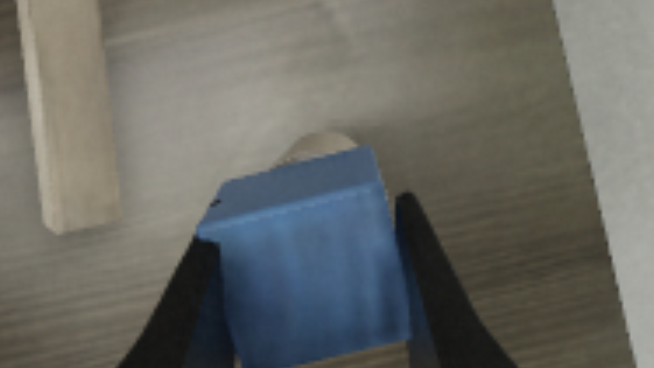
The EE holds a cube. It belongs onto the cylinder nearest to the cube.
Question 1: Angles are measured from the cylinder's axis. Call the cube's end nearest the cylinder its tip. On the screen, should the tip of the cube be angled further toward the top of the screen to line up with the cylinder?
No
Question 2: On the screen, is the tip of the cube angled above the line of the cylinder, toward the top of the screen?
Yes
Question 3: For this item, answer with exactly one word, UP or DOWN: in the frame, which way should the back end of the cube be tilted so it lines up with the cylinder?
UP
